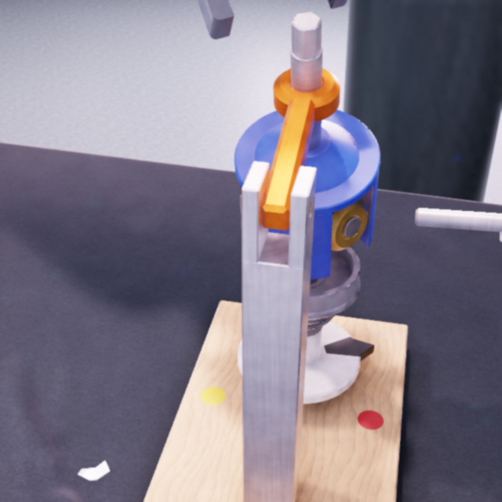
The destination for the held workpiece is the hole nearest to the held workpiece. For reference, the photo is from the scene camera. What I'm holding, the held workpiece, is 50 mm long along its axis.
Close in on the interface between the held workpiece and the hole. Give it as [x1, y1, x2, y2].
[232, 80, 502, 350]
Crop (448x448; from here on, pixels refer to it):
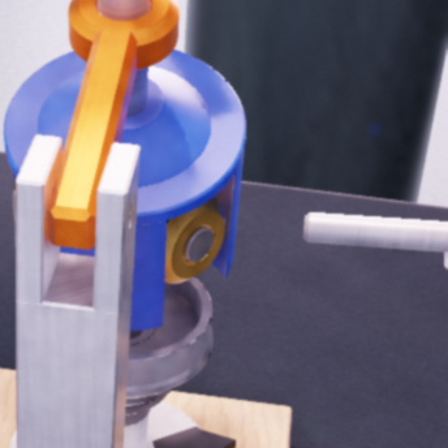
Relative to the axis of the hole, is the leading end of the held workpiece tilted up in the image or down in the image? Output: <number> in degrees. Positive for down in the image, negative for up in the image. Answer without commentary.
2.6
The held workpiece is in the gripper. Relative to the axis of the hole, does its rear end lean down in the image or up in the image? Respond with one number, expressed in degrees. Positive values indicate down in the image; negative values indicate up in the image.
-2.6
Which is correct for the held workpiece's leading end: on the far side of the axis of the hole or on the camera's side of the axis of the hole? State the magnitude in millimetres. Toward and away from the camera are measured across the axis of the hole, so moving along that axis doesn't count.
Hard to tell from this view: somewhere between 6.0 mm to the camera's side and 6.0 mm to the far side. A closer look or another angle would help.
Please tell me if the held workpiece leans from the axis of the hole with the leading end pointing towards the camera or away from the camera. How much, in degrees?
away, 1.6 degrees
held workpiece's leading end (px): (303, 226)
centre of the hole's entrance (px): (130, 210)
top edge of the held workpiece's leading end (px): (305, 212)
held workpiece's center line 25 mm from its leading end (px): (432, 236)
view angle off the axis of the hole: 84.1 degrees
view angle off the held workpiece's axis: 89.9 degrees
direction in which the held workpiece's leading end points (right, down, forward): [-0.98, -0.08, 0.20]
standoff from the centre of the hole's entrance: 35.1 mm
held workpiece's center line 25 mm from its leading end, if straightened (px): (431, 241)
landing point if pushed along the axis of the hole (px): (131, 207)
